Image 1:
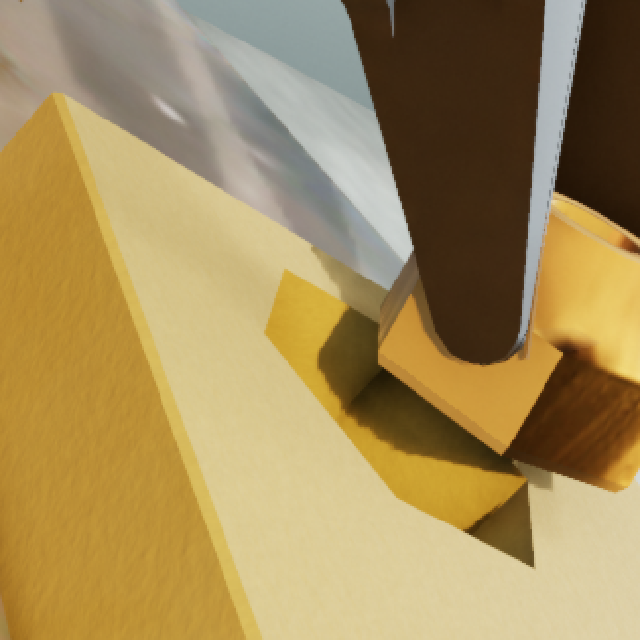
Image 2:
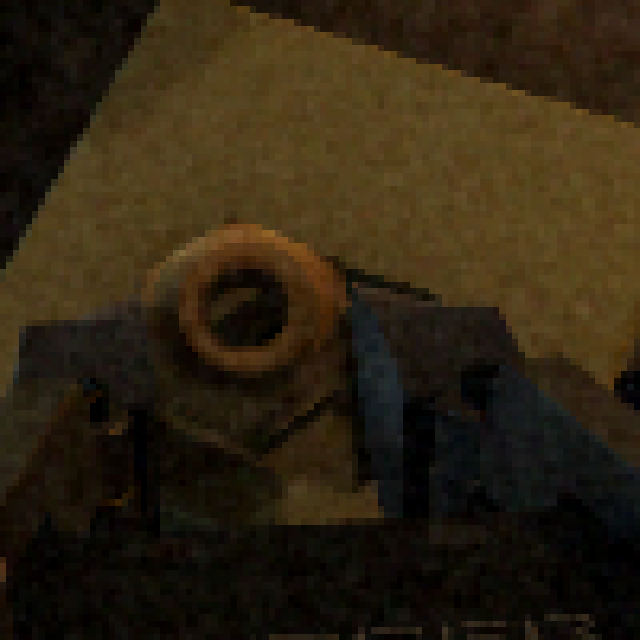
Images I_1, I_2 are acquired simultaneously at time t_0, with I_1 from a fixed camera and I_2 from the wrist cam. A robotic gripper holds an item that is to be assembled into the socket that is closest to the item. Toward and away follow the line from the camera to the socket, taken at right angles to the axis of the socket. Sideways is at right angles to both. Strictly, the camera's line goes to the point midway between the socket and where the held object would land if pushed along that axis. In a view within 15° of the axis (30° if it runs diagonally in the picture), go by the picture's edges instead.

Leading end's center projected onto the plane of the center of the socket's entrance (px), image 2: (244, 365)
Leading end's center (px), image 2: (243, 352)
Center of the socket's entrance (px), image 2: (331, 371)

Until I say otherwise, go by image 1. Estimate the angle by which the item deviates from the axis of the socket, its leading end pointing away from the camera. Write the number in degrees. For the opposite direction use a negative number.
-1
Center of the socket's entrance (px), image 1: (403, 410)
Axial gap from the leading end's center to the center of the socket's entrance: 3 mm
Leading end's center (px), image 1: (493, 403)
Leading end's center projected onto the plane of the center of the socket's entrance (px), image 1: (467, 430)
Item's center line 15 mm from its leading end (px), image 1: (577, 258)

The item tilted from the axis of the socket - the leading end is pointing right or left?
Right

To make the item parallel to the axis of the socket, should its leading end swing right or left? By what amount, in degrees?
Left, 13°
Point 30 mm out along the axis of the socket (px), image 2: (328, 241)

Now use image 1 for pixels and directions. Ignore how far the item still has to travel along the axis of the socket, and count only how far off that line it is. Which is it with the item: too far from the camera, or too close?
Too far from the camera, 9 mm.
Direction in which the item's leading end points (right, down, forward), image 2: [-0.02, 0.50, 0.86]

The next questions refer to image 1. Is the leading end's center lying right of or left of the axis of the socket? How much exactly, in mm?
Right, 5 mm

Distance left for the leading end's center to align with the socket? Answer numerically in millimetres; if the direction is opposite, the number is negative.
5
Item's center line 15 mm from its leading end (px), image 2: (246, 315)
